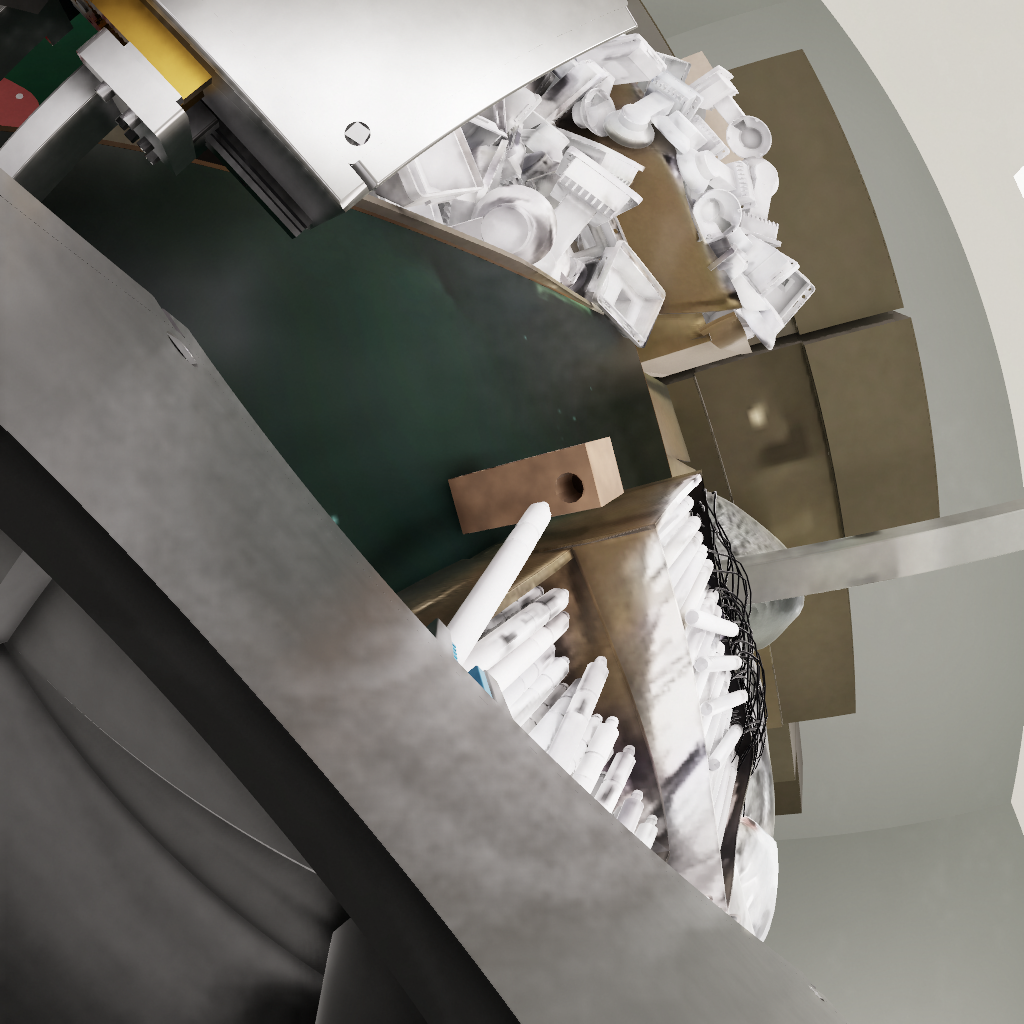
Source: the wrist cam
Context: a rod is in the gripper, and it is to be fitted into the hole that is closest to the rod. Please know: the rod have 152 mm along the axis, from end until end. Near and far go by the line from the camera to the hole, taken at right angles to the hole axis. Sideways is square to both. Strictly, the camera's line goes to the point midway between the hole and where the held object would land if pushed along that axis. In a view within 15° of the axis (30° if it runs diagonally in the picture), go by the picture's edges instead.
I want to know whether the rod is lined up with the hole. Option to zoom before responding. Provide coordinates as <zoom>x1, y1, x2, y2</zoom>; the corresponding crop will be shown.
<zoom>470, 430, 610, 570</zoom>
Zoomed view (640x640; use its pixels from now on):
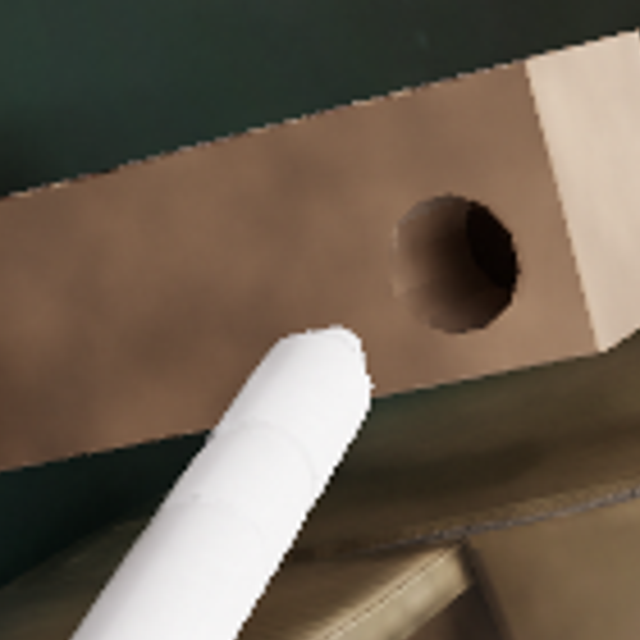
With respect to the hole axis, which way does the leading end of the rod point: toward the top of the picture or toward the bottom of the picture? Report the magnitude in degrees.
15 degrees up
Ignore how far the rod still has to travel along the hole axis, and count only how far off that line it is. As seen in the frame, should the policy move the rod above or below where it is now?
Above
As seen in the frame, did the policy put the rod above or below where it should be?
Below
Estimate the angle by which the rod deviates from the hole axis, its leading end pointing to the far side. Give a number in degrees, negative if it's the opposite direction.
+1
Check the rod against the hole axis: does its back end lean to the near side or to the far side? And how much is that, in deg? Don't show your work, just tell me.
1 degree to the near side
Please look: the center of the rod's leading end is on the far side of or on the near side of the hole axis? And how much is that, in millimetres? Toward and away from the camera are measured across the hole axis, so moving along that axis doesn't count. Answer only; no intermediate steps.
5.0 mm to the far side
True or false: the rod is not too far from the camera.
False
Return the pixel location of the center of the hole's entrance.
(452,264)
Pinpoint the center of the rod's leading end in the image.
(337,350)
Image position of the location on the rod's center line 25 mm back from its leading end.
(266,461)
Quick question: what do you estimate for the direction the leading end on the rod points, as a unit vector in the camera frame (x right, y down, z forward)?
[0.32, -0.43, 0.85]
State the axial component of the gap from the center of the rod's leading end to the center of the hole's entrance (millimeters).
24.4
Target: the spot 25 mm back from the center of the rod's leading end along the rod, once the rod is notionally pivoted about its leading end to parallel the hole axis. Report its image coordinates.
(228,403)
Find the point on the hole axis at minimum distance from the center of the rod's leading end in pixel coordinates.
(364,304)
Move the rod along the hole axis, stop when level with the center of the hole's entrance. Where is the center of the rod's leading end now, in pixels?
(427,306)
